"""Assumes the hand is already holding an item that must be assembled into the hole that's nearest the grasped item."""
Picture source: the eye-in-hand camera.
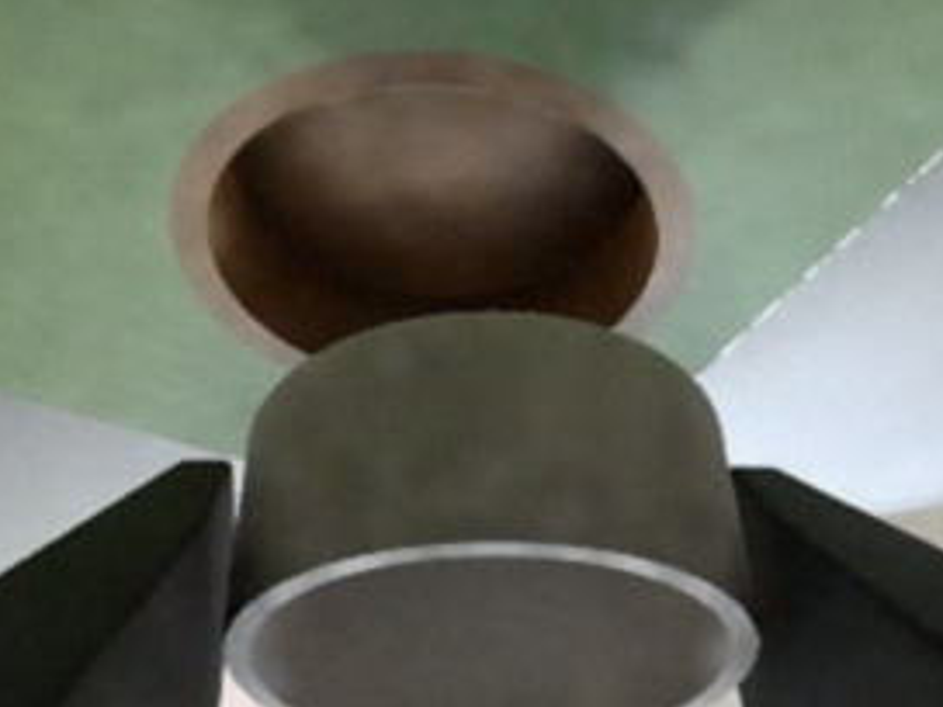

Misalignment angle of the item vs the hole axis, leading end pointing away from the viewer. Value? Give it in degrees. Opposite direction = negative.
-1.1

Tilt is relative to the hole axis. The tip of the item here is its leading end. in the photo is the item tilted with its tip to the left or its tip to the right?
left

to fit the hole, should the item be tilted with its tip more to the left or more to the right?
right

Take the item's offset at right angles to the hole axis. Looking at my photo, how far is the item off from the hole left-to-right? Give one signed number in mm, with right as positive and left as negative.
+5.4 mm
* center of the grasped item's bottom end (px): [483, 437]
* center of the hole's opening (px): [431, 254]
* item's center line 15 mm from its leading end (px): [487, 610]
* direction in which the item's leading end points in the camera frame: [0.02, -0.78, 0.62]
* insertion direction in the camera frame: [0.08, -0.77, 0.63]
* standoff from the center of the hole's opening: 19.2 mm
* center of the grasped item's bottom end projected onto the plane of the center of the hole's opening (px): [491, 257]
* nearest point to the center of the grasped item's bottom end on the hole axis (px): [417, 433]
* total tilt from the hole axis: 3.5°
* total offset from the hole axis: 5.4 mm
